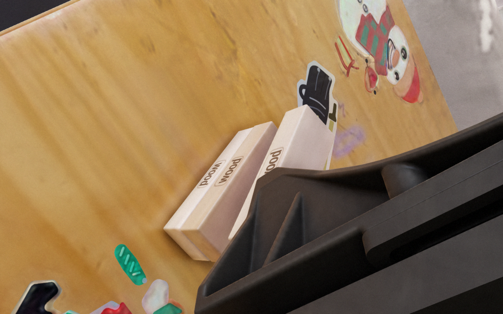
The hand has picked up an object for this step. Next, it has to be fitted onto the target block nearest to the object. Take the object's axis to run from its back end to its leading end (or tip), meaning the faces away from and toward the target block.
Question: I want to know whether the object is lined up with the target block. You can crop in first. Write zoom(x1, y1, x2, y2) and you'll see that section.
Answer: zoom(110, 24, 400, 314)
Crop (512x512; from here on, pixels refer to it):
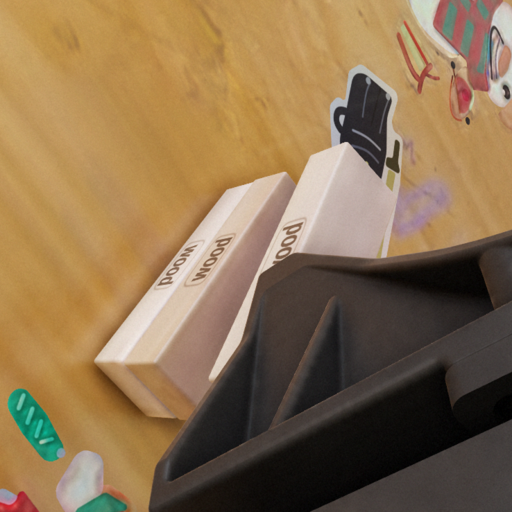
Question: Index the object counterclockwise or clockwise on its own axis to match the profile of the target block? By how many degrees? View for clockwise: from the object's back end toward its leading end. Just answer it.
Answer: Clockwise, 7 degrees
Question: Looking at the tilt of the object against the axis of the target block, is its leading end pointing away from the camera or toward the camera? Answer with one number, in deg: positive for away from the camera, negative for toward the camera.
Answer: 0
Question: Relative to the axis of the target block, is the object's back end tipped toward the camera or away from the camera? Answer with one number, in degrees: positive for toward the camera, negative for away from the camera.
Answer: 0
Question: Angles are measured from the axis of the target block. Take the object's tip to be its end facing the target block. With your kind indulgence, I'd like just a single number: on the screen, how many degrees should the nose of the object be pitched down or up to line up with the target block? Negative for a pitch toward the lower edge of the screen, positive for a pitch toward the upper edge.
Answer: +4°
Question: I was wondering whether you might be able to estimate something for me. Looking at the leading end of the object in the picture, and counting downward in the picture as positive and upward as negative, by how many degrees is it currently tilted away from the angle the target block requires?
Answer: +4°
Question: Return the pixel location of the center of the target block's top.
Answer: (252, 287)
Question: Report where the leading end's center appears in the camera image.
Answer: (293, 283)
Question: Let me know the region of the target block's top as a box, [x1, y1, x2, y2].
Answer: [151, 168, 330, 425]
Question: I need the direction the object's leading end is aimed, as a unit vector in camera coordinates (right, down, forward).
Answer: [-0.66, 0.20, 0.72]
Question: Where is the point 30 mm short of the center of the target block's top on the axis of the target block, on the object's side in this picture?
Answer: (331, 276)
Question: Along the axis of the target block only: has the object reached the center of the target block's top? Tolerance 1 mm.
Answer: No
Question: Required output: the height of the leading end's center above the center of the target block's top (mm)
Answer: 16 mm
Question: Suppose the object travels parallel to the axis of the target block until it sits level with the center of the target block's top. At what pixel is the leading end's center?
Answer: (252, 288)
